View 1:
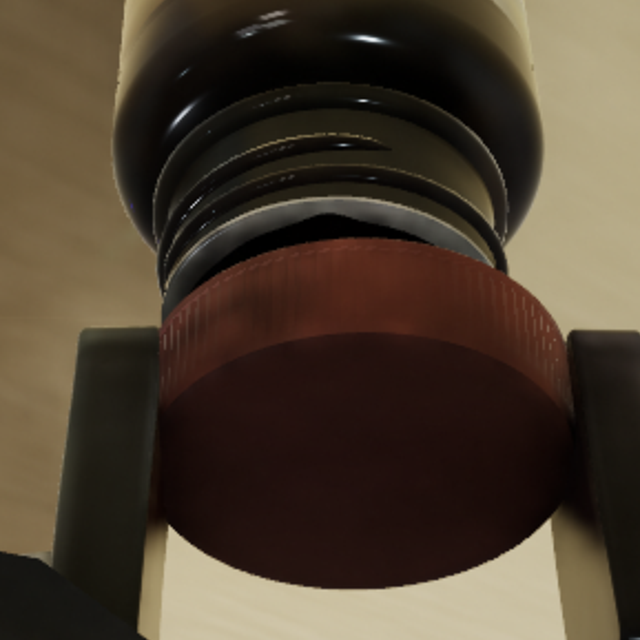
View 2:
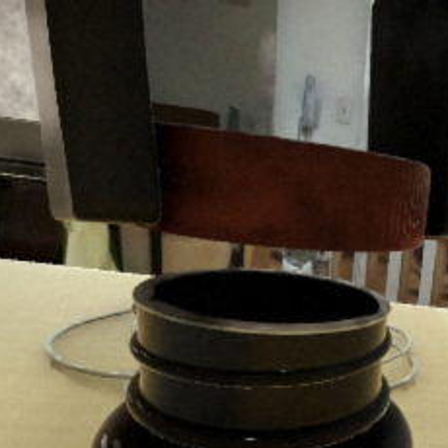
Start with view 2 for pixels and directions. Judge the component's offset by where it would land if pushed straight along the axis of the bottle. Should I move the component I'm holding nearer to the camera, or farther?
I should move it nearer.
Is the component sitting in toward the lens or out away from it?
out
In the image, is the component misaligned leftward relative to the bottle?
No
